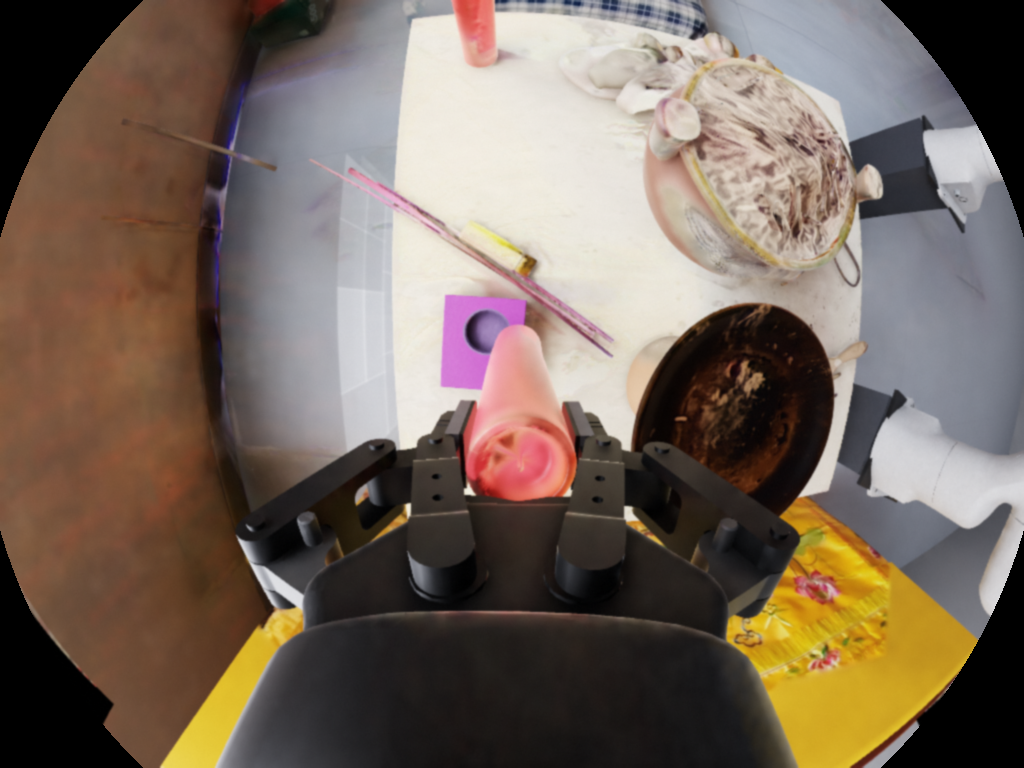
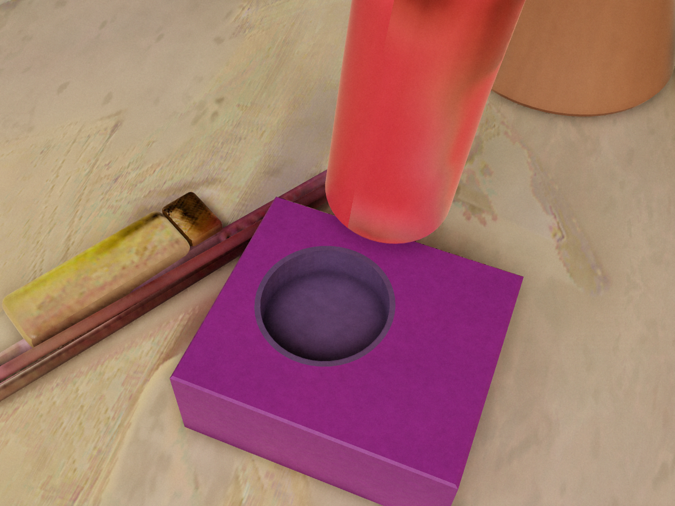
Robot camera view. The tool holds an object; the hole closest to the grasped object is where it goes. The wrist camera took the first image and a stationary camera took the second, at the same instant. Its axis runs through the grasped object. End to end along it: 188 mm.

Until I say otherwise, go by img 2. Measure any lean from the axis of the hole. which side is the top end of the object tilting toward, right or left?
right
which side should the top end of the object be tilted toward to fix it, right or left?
left
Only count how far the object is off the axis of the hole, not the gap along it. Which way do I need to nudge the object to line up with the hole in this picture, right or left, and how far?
Left, 16 mm
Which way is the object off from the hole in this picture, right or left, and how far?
Right, 16 mm
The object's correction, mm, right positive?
-16 mm
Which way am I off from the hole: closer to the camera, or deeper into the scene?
Deeper into the scene.
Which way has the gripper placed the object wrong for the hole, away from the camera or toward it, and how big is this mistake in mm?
Away from the camera, 24 mm.
